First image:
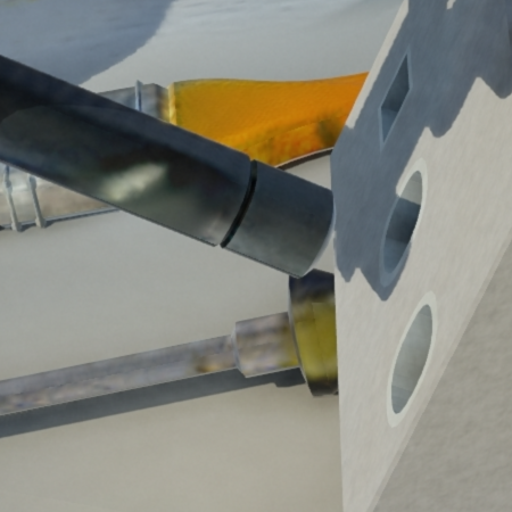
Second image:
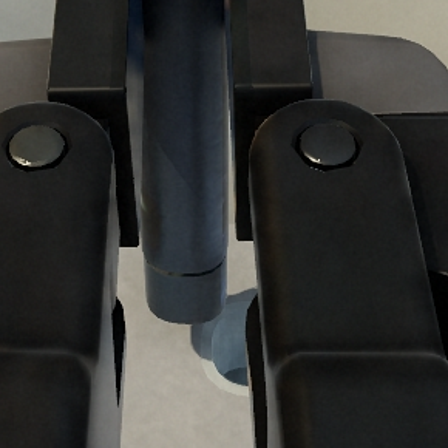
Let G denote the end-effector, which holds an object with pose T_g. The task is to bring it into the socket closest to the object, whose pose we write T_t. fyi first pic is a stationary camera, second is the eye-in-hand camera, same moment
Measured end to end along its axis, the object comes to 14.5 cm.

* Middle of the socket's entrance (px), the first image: (402, 222)
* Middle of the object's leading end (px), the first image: (321, 237)
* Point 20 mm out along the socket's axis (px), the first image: (251, 173)
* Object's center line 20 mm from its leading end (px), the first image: (171, 177)
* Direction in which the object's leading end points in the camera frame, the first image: [0.90, 0.36, 0.23]
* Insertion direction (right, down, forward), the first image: [0.93, 0.30, 0.20]
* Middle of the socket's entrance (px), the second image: (257, 347)
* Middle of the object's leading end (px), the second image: (186, 293)
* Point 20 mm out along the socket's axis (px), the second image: (258, 248)
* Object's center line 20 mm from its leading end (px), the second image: (183, 197)
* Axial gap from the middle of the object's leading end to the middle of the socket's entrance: 0.0111 m
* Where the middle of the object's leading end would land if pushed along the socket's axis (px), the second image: (188, 347)
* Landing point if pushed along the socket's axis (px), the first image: (406, 264)

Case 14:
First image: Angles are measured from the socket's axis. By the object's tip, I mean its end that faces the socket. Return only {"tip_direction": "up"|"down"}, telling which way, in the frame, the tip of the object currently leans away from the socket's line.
{"tip_direction": "down"}

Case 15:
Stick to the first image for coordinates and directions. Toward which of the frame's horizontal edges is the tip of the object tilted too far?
Toward the bottom edge

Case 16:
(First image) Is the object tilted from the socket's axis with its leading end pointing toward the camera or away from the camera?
Away

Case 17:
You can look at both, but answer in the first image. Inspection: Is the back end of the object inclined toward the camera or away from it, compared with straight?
The back end is inclined 2° toward the camera.

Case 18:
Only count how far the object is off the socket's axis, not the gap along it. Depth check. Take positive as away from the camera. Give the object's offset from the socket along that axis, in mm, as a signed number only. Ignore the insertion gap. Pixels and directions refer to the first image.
-8.3

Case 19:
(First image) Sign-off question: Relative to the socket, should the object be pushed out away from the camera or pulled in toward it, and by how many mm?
Out away from the camera, 8.3 mm

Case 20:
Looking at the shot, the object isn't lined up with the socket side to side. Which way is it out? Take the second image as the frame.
Left
